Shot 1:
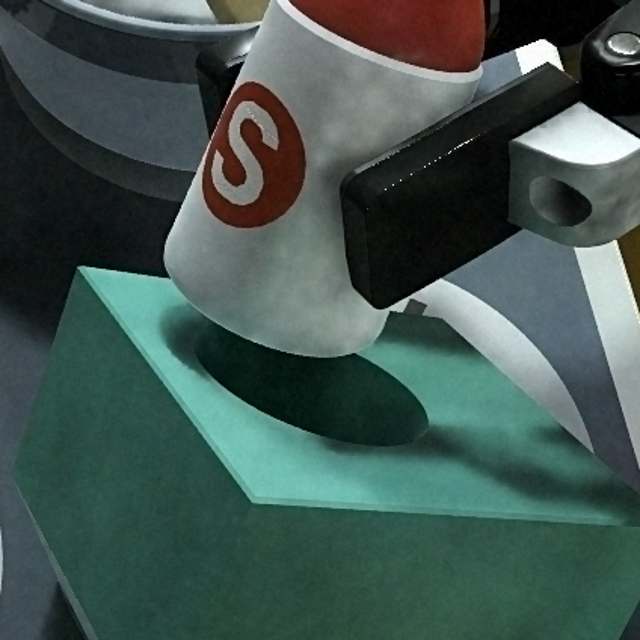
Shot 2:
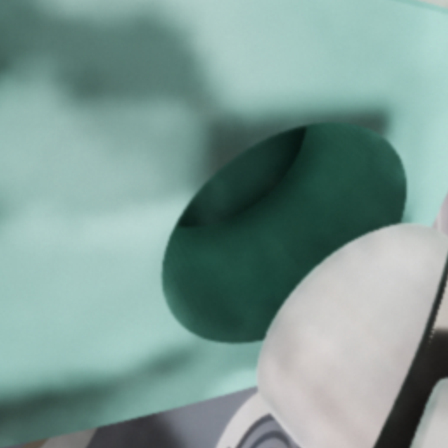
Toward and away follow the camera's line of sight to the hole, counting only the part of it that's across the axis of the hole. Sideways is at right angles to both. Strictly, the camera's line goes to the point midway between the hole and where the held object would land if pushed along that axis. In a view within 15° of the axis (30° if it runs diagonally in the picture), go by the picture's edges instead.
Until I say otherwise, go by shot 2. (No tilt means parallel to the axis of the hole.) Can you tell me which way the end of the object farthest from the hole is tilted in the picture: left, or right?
Right
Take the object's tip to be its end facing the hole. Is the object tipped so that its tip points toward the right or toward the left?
Its tip points toward the left.
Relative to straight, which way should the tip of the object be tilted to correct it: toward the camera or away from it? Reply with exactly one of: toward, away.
toward
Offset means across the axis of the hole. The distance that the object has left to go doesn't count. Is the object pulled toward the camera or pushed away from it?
pushed
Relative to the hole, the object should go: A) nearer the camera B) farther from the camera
A
